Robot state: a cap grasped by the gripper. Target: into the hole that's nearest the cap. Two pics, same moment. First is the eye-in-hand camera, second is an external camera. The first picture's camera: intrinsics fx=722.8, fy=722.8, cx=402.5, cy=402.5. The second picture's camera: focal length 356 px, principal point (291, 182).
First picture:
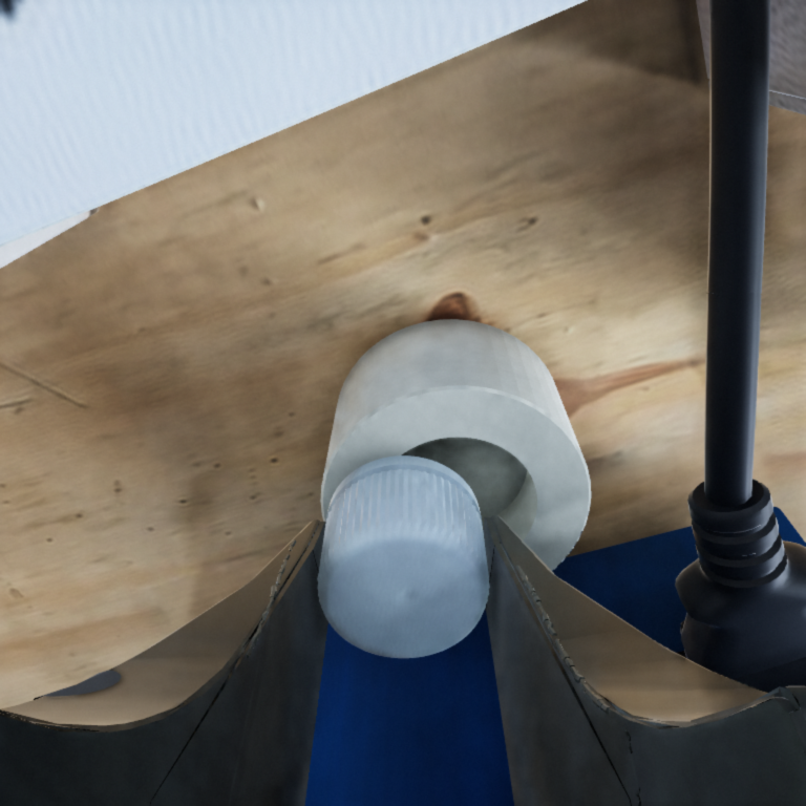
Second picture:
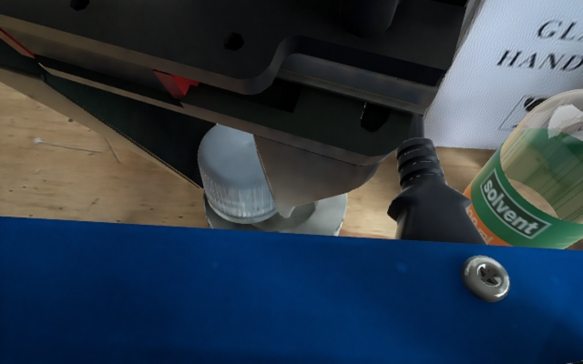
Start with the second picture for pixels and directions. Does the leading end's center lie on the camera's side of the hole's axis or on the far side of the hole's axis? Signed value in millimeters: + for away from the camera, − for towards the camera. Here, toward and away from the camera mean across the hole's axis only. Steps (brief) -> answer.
The second picture: leading end at (247, 187), hole at (276, 191)
The first picture: leading end at (403, 520), hole at (455, 507)
Let g be the gap along the axis, d the offset away from the second picture's camera, and s the offset to the right in the second picture
s ≈ -10.9 mm
In the second picture it looks 1.4 mm out along the axis: 0.53 g + 0.84 d + 0.06 s = 1.4
In the first picture it looks 1.9 mm out along the axis: 0.59 g - 0.75 d - 0.28 s = 1.9
Solving: g = 0.6 mm, d = 2.0 mm
Answer: 2.0
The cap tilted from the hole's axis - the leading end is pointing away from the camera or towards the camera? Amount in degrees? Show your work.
Leading end at (247, 187)
20 mm back along its center line: (244, 154)
If it were straight, that would be at (244, 155)
The difference has a component of 0.8 px away from the camera
At about 2.31 px/mm, that's 0.8 / 2.31 = 0.3 mm
Its tail end leans asin(0.3 / 20) = 1° that way, so its leading end points towards the camera
Answer: towards, 1°
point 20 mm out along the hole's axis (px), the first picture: (461, 573)
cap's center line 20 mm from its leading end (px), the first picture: (403, 586)
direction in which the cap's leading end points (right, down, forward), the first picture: [0.01, -0.45, 0.89]
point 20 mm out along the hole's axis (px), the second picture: (276, 160)
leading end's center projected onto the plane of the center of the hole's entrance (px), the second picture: (247, 188)
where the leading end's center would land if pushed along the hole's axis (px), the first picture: (403, 518)
